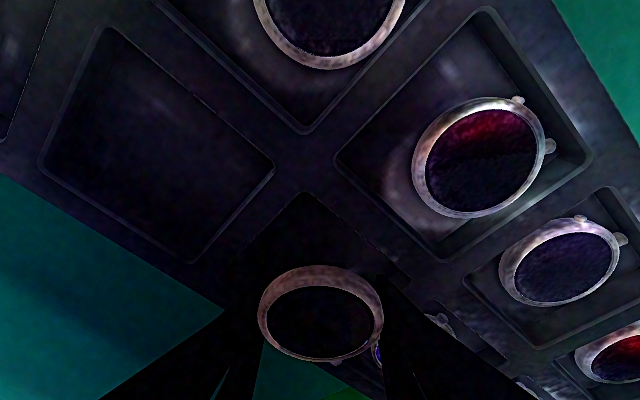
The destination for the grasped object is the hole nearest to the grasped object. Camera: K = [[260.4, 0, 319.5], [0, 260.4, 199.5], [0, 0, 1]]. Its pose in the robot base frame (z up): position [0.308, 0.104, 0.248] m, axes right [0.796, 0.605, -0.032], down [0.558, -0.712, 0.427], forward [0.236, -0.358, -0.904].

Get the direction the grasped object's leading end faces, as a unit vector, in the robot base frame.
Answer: [-0.02, 0.03, -1.00]

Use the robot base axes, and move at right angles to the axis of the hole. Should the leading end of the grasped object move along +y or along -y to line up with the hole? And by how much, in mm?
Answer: 3.5 mm -y

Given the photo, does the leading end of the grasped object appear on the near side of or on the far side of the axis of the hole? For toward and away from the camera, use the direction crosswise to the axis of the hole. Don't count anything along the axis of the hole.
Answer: Near side

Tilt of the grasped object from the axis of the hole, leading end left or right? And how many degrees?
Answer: 0°

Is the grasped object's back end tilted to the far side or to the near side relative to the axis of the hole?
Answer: Far side
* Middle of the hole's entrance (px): (313, 282)
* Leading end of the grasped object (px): (320, 307)
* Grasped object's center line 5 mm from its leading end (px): (320, 318)
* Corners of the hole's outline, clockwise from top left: (303, 187), (417, 283), (320, 349), (212, 280)
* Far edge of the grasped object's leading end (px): (318, 344)
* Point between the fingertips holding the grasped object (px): (321, 287)
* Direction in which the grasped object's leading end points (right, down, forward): [0.03, -0.46, 0.89]
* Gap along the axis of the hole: 15.4 mm
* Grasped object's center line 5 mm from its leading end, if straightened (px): (320, 318)
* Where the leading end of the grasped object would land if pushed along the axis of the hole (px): (321, 279)
